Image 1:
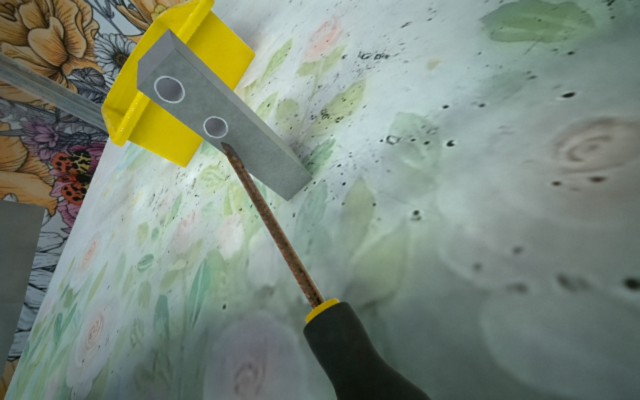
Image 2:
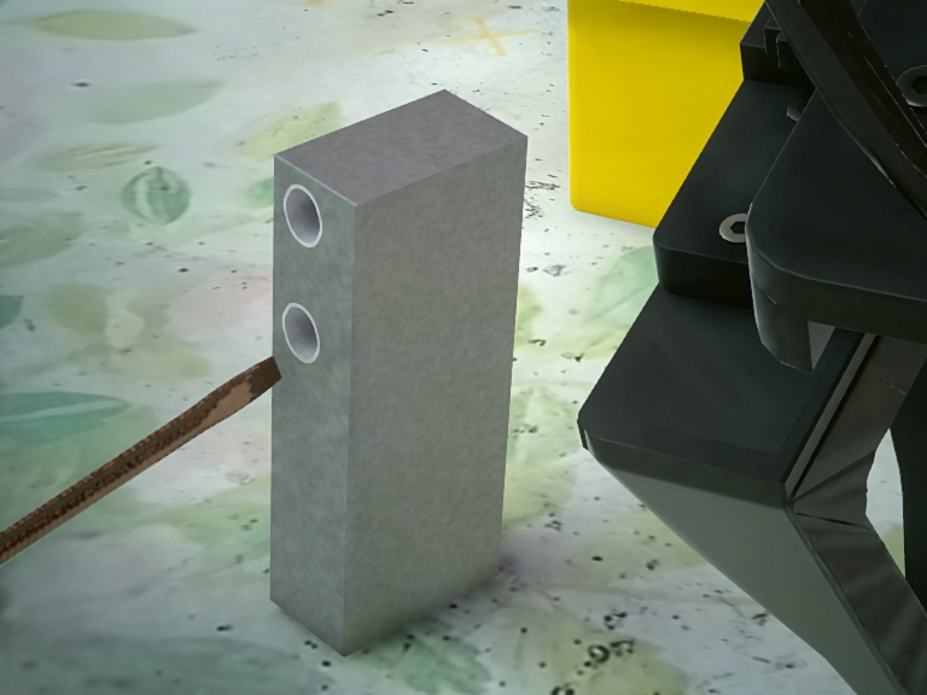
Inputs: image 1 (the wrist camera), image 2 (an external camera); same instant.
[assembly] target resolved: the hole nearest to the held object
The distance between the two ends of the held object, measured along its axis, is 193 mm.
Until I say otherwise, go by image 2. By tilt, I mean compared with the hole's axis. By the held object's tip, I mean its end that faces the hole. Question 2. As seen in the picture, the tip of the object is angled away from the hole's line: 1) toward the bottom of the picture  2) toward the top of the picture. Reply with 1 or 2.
2
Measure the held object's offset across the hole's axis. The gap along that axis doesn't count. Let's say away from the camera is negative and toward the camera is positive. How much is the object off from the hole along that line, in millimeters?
-7.2 mm
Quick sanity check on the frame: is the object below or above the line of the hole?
Below
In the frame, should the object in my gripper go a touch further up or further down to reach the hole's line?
up
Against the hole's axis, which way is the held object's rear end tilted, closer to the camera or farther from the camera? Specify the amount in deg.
8 degrees farther
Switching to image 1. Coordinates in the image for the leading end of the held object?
[225, 143]
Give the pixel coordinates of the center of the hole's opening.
[216, 127]
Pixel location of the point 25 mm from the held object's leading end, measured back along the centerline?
[243, 174]
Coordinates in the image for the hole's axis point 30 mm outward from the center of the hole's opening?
[227, 156]
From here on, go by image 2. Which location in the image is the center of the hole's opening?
[300, 333]
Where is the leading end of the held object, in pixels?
[276, 367]
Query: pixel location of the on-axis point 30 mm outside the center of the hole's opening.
[175, 387]
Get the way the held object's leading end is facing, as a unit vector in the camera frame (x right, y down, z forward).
[0.74, -0.51, 0.44]
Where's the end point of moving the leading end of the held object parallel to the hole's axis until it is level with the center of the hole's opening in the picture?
[291, 360]
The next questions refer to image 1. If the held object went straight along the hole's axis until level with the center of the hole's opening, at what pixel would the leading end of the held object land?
[224, 140]
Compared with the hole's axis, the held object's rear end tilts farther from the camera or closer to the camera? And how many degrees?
11 degrees farther
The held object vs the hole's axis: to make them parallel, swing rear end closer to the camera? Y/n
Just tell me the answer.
yes
